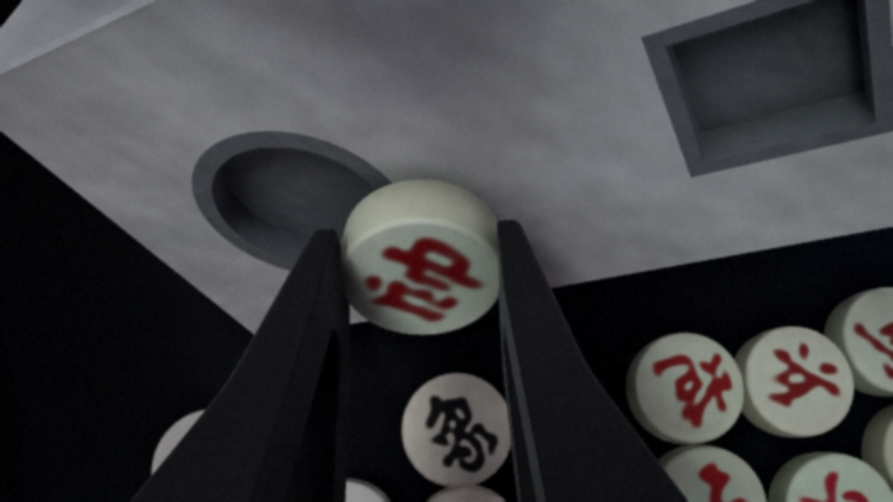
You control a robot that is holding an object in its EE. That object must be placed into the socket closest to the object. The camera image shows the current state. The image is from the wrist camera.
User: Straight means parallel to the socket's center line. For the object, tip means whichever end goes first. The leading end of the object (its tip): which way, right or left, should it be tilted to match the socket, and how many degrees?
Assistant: Right, 5°
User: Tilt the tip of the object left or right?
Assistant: Right
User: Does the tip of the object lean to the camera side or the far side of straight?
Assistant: It leans to the far side, by 11°.
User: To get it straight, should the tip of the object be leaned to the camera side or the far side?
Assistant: Lean it 11° to the camera side.
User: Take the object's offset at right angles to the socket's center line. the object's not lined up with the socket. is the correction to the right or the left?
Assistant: to the left
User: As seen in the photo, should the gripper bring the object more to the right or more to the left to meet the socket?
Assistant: It should bring it more to the left.
